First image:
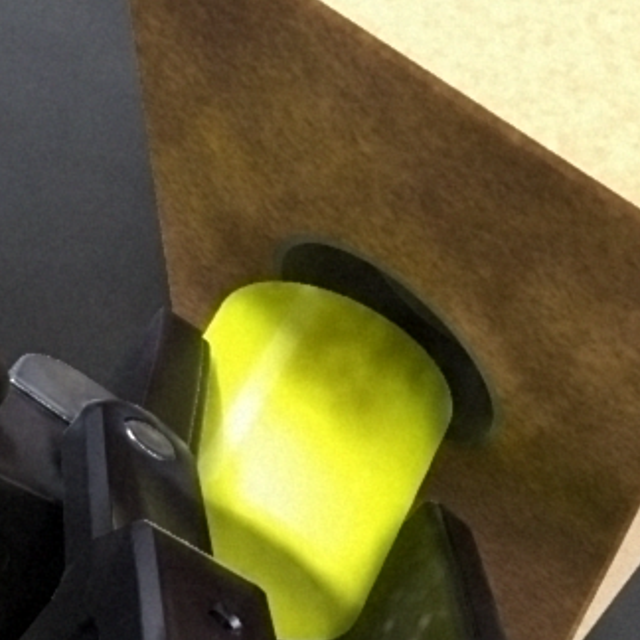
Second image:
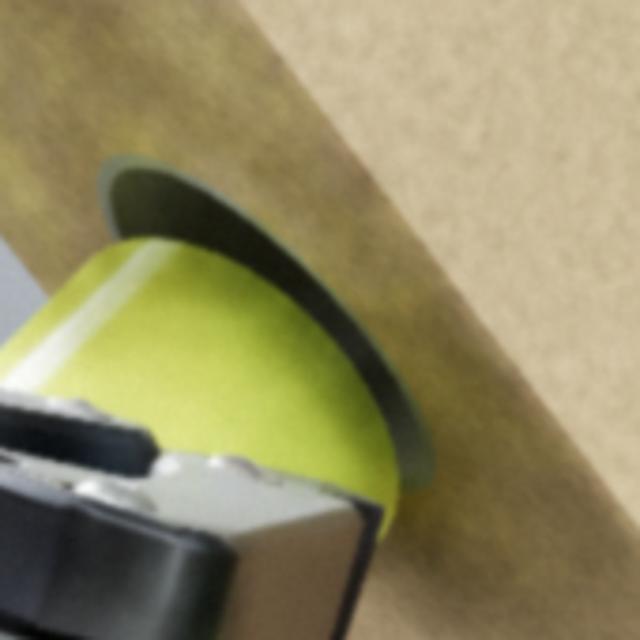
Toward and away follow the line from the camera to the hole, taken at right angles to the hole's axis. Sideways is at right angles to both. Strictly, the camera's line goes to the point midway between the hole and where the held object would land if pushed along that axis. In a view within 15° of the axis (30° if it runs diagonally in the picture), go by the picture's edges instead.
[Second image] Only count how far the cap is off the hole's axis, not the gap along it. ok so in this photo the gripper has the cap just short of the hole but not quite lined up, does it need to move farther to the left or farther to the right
farther to the left
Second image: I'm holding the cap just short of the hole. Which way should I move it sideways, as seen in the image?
Left.
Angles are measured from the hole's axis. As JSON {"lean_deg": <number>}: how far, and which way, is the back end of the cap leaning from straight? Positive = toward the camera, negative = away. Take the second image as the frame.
{"lean_deg": 16}
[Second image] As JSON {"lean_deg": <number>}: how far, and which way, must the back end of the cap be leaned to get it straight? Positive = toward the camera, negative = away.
{"lean_deg": -16}
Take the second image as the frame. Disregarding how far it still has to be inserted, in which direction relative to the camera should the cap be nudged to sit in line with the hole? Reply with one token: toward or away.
toward
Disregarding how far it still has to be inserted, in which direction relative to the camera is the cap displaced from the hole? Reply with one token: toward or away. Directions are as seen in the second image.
away
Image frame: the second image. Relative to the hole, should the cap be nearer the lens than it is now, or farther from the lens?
Nearer
